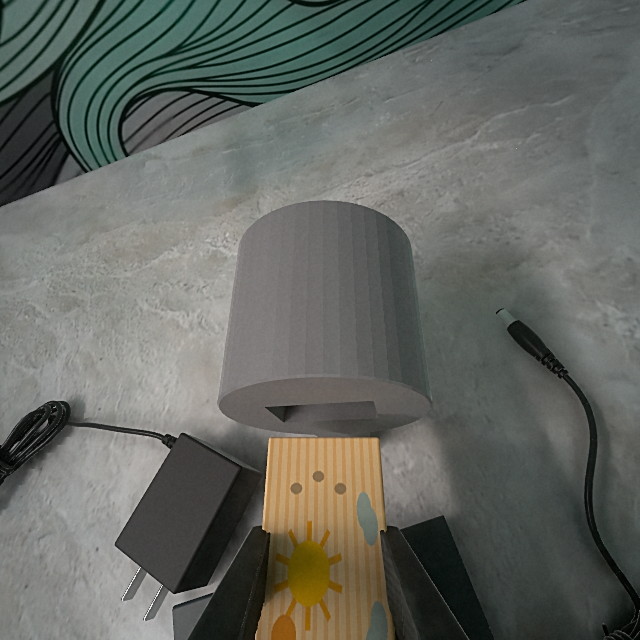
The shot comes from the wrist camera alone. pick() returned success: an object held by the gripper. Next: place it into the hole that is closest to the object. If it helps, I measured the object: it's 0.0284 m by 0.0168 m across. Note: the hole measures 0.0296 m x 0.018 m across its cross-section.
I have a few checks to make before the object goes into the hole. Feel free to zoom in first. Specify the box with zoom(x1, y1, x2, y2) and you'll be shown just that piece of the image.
zoom(150, 310, 480, 640)
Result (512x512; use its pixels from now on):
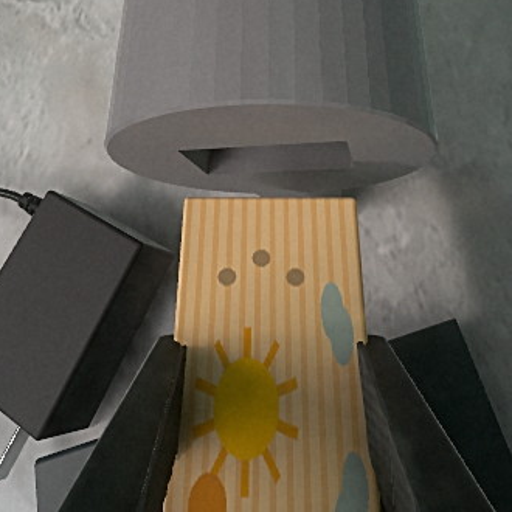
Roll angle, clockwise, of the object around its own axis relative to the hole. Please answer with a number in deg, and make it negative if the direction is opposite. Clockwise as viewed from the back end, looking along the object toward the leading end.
12
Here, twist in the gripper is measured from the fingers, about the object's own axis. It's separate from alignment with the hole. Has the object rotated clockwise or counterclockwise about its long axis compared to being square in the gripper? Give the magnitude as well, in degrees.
counterclockwise, 1°
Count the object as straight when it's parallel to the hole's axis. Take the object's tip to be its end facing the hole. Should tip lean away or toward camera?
toward
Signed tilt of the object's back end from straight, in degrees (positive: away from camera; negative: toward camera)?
-4°
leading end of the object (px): (270, 210)
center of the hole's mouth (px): (270, 159)
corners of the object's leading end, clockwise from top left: (184, 196), (357, 196), (346, 222), (194, 221)
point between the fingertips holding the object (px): (270, 379)
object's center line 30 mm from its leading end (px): (270, 414)
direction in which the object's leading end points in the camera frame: [0.01, -0.84, 0.54]
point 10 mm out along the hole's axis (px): (270, 216)
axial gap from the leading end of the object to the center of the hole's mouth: 9.0 mm
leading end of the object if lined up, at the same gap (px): (270, 210)
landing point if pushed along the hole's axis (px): (270, 159)
